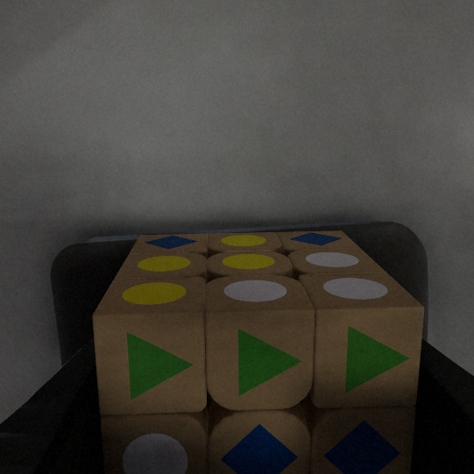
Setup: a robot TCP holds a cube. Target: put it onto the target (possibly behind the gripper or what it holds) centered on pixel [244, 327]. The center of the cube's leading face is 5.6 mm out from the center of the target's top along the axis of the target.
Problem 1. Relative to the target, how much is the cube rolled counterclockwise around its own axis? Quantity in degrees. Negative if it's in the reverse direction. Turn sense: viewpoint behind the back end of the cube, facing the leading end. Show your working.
Across its leading end, its midline runs from (144, 329) to (338, 324)
Matched to the target, that would run from (144, 334) to (338, 319)
So it's rolled about 3° clockwise
Answer: -3
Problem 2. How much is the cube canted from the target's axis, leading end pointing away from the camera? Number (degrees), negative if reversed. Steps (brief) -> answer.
If it were straight, the cube would be seen about 20° from end-on
It's seen about 25° from end-on
Its back end leans 25 - 20 = 5° farther from the camera, so its leading end points closer to the camera
Answer: -5
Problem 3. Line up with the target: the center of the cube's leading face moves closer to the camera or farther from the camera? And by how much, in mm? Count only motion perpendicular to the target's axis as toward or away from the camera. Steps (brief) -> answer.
Leading end at (242, 327), target at (244, 327)
Gap along the axis ≈ 5.6 mm
Pushed straight on, it lands at (241, 320)
Its miss has a component of 7.7 px closer to the camera
Scale that way ≈ 3.22 px/mm
Offset = 7.7 / 3.22 = 2.4 mm
Answer: Farther, 2.4 mm
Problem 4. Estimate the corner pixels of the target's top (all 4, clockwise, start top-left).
(50, 257), (426, 230), (427, 394), (70, 420)
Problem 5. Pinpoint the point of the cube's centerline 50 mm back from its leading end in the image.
(258, 438)
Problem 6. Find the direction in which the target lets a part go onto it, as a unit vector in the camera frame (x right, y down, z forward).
[-0.02, -0.15, 0.99]
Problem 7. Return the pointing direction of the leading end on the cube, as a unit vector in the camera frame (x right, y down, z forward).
[-0.03, -0.23, 0.97]
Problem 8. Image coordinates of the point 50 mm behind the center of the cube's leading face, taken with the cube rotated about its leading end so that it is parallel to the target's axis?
(255, 417)
